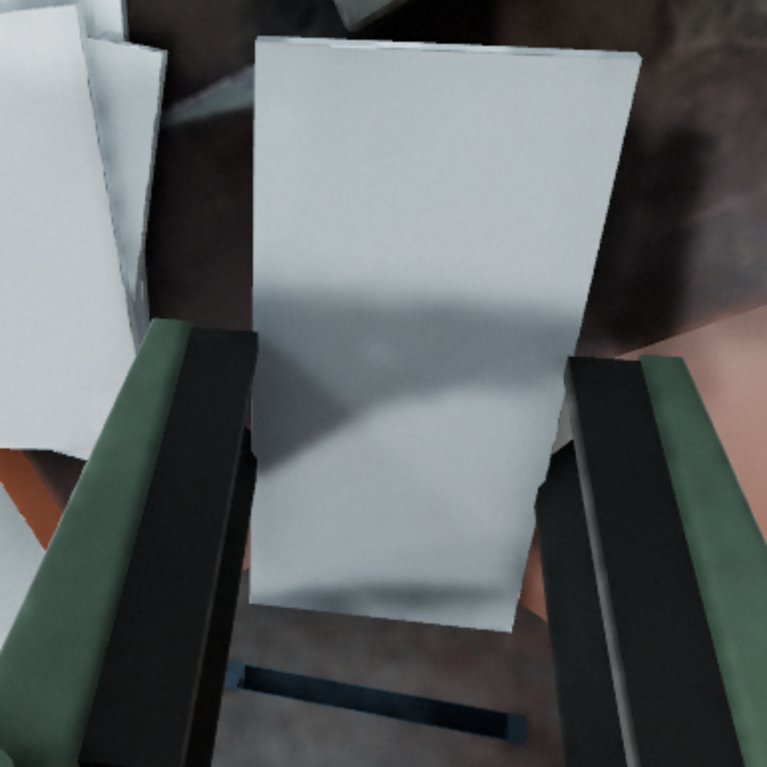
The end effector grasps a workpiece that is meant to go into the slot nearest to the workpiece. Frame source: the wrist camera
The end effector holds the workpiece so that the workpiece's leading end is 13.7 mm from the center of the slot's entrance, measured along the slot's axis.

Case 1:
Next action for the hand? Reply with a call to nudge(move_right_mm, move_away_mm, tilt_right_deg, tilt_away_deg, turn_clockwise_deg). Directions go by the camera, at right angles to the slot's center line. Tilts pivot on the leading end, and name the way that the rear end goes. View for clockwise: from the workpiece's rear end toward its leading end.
nudge(0.0, -2.3, -1, 8, 6)
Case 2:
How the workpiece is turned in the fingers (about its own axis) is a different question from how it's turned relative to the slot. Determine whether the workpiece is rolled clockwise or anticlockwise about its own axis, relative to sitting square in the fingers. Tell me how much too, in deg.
0.9° clockwise
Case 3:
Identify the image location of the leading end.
(378, 611)
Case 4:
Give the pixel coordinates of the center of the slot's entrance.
(370, 700)
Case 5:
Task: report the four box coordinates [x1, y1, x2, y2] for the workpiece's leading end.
[250, 591, 510, 633]
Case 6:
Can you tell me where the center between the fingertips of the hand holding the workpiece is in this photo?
(401, 412)
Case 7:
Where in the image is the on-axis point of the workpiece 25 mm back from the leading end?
(395, 468)
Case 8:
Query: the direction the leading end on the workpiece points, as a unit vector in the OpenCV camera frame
[-0.01, 0.84, 0.54]
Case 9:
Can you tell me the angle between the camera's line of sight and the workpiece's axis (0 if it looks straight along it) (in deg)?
43.0
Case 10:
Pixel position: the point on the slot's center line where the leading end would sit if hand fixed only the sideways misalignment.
(377, 622)
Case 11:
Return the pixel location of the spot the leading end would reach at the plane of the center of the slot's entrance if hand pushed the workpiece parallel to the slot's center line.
(371, 688)
